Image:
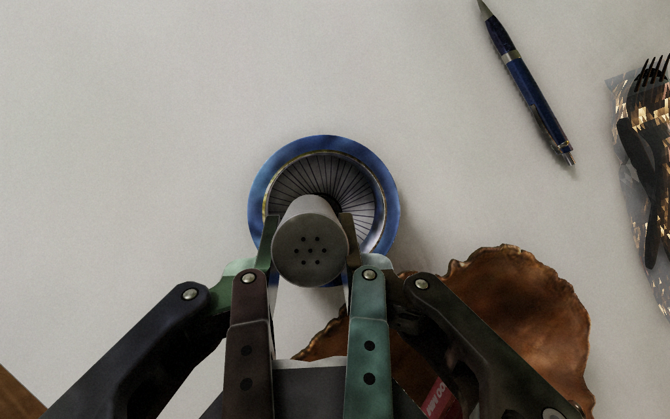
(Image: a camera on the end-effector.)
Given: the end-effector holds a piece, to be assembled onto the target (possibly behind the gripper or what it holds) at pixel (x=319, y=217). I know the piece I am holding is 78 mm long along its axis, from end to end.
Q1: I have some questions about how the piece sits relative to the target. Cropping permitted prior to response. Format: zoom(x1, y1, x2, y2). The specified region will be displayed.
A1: zoom(250, 170, 370, 290)
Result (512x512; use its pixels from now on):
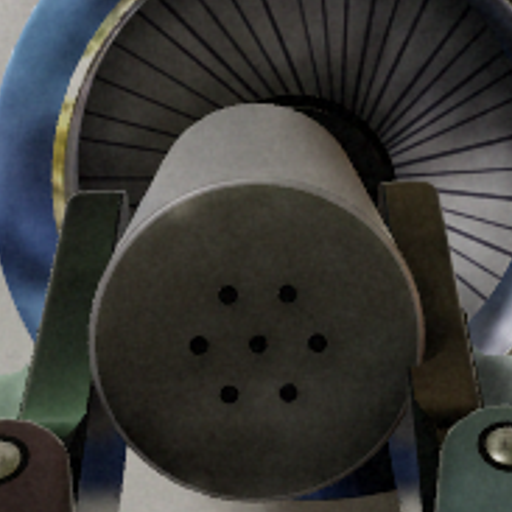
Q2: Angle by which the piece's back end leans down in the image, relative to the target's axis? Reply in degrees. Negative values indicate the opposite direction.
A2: 2
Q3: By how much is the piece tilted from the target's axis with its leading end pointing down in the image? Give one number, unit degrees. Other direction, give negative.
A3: -2
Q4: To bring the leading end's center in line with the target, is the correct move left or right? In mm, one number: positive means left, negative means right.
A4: -7
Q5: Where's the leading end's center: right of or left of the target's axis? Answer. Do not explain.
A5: left
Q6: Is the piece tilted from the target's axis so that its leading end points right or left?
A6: right
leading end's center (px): (257, 205)
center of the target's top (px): (298, 203)
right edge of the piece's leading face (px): (359, 205)
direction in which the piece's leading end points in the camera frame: [-0.08, -0.14, 0.99]
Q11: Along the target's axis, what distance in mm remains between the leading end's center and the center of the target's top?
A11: Unclear from nearly end-on: probably 0 to 14 mm. A look from the side would help.
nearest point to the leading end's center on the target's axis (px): (299, 205)
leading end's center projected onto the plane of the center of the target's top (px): (256, 204)
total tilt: 4°
